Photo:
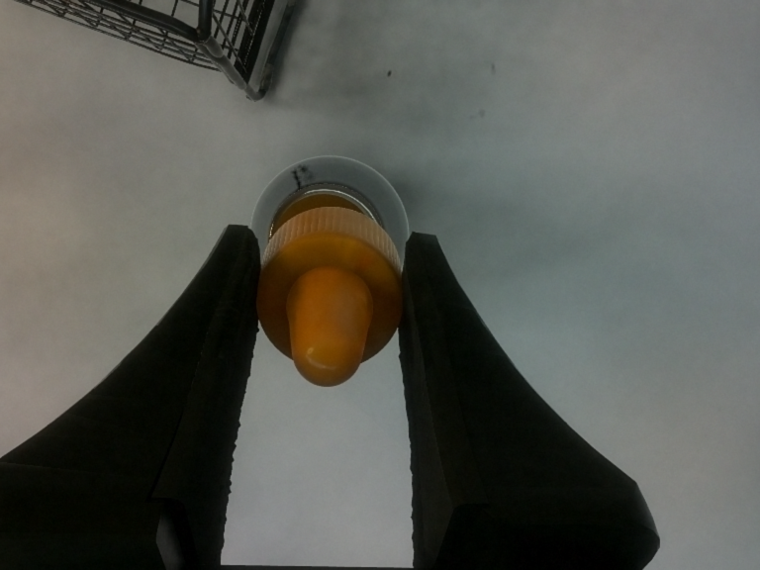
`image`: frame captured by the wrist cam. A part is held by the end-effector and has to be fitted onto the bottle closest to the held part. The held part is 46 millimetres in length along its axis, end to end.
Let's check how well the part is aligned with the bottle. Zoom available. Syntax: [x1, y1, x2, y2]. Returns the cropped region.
[220, 170, 460, 410]
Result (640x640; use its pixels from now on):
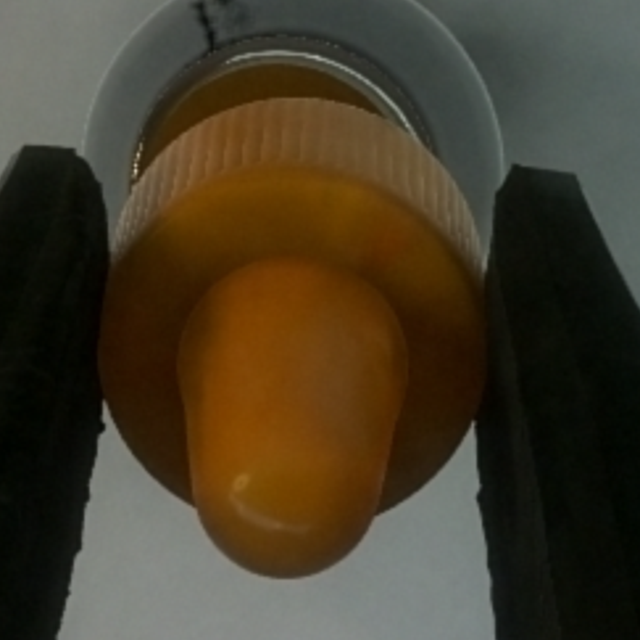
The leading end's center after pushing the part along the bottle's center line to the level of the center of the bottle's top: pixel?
(300, 263)
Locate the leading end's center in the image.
(298, 275)
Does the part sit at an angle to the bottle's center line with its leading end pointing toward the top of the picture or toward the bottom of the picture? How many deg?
Up, 14 degrees
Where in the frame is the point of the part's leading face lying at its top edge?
(295, 94)
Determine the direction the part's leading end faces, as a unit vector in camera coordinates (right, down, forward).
[-0.05, -0.34, 0.94]
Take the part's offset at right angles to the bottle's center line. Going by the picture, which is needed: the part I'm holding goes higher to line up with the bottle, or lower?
higher
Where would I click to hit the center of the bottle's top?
(278, 201)
